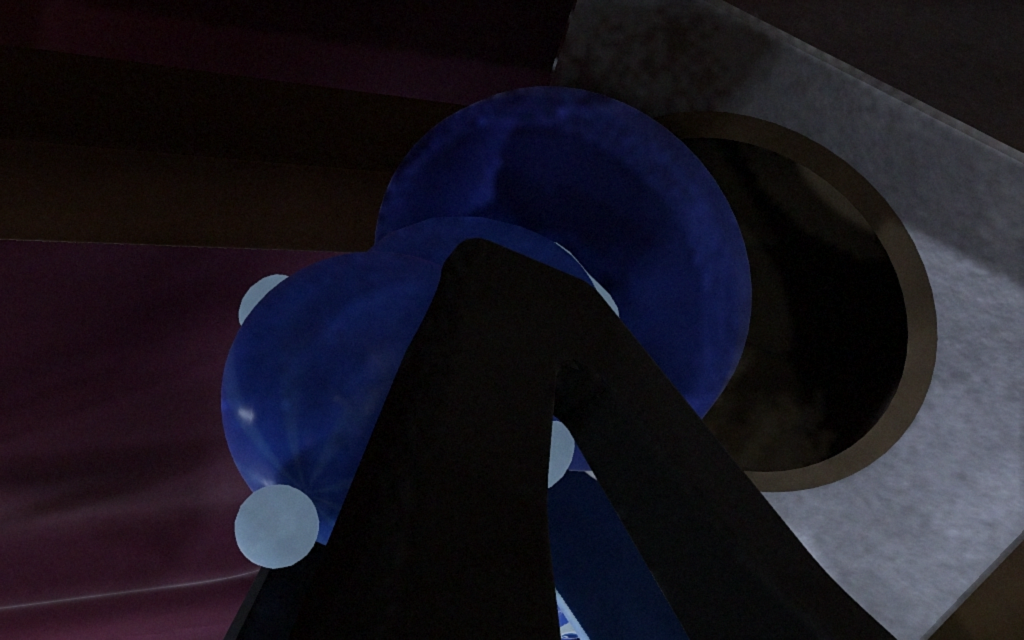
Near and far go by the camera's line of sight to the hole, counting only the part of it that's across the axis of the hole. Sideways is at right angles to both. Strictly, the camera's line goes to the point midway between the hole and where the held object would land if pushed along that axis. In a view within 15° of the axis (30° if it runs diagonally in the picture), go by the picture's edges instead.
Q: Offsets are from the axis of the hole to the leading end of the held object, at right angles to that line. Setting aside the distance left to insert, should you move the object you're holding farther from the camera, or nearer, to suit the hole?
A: Nearer
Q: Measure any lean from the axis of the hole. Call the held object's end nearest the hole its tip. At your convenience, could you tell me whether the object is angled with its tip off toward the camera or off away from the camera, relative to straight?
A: Away
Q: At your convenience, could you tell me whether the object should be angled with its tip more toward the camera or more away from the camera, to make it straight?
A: Toward
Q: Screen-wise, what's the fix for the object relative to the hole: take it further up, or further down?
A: Take it further down on the screen.
